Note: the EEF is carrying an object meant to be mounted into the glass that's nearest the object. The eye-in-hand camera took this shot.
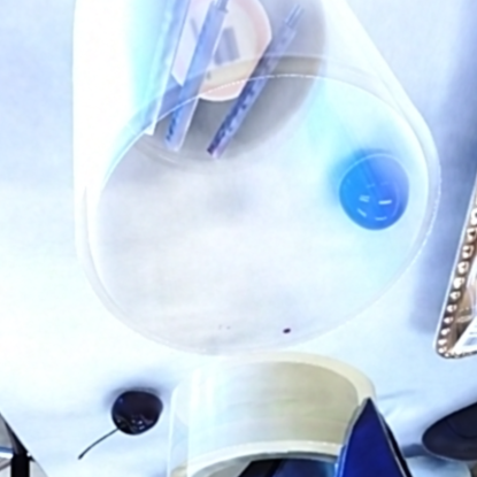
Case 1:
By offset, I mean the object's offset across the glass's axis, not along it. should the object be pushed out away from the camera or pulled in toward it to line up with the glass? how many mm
pulled in toward the camera, 6.9 mm
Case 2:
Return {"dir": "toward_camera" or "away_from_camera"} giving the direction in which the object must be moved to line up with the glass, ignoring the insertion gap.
{"dir": "toward_camera"}
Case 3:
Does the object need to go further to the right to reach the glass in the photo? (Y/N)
Y
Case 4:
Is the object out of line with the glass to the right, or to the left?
left
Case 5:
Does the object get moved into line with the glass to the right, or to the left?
right
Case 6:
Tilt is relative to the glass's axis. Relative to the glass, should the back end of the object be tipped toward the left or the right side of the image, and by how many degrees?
Toward the right side, 11 degrees
